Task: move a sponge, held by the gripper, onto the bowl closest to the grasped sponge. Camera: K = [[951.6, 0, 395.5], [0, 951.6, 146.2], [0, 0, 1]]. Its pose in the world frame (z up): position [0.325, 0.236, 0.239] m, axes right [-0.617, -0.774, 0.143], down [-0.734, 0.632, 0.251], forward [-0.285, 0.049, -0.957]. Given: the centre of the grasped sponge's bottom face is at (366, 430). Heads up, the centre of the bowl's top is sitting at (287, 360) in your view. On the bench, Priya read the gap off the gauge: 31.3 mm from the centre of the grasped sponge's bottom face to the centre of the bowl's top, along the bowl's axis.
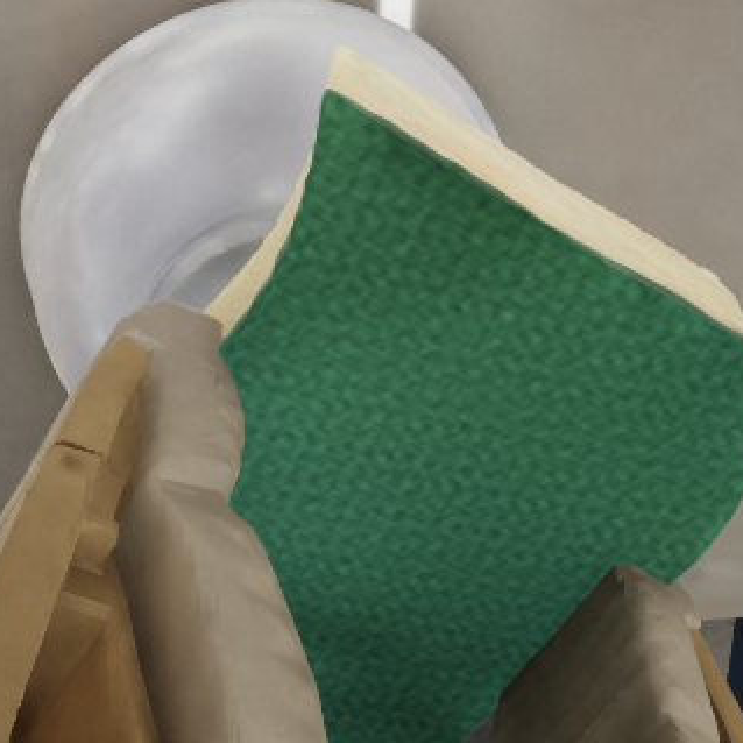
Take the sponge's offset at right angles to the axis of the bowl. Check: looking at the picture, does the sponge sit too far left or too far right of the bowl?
Too far right

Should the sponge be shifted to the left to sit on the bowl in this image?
Yes

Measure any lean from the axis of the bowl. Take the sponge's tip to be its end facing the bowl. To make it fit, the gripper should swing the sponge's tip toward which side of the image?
Left

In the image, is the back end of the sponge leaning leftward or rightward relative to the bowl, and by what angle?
Leftward, 9°

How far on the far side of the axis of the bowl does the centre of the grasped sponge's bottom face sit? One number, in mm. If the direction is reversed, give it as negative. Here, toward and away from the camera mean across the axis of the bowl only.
-1.2

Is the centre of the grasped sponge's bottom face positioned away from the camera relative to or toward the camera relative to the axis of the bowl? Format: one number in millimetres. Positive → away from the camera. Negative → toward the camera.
-1.2

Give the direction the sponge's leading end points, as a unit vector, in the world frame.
[-0.02, -0.17, -0.99]

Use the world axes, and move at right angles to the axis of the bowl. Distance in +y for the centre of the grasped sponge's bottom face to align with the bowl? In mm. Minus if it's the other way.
11.0

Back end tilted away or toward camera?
away

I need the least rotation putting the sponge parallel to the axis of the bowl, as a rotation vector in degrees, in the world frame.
[10, -1, 0]

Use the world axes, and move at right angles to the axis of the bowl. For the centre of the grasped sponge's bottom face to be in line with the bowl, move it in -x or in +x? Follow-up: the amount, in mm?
+x, 5.5 mm

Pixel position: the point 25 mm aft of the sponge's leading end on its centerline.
(361, 540)

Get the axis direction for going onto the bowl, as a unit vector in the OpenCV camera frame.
[-0.14, -0.25, 0.96]

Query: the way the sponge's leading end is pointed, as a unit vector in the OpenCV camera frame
[0.00, -0.33, 0.94]

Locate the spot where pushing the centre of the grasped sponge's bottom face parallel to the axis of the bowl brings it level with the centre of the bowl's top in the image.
(348, 344)
